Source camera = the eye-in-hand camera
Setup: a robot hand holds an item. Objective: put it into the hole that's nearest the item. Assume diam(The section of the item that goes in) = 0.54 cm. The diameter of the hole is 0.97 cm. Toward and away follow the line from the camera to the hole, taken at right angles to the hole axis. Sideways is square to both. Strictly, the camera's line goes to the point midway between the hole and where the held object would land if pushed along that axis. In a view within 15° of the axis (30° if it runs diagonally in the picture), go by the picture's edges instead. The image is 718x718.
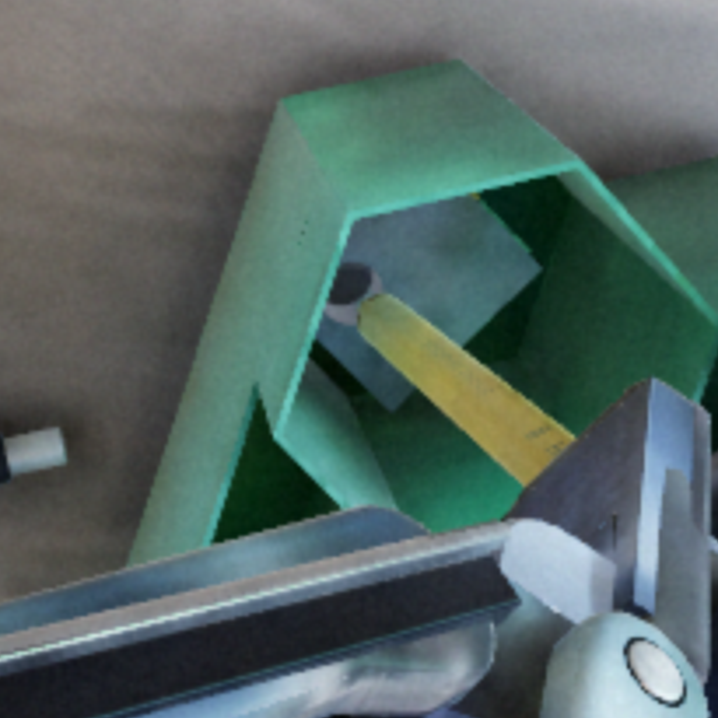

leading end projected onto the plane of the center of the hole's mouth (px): x=350, y=281
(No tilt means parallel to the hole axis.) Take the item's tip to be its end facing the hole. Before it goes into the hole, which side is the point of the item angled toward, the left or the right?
It's angled toward the left.
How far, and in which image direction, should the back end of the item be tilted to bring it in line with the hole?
4.7° to the left
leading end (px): x=361, y=301
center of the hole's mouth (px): x=351, y=293
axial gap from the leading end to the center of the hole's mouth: 13 mm
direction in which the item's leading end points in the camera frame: [-0.21, -0.10, 0.97]
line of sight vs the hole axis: 15.7 degrees
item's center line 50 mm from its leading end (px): x=435, y=364
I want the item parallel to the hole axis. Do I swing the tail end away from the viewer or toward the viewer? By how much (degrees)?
away, 3.0 degrees
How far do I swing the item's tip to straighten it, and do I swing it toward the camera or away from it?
3.0°, toward the camera
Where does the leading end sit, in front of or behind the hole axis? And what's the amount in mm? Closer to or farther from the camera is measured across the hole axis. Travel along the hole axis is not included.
in front, 2 mm
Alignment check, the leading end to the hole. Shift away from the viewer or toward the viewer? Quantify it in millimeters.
away, 2 mm
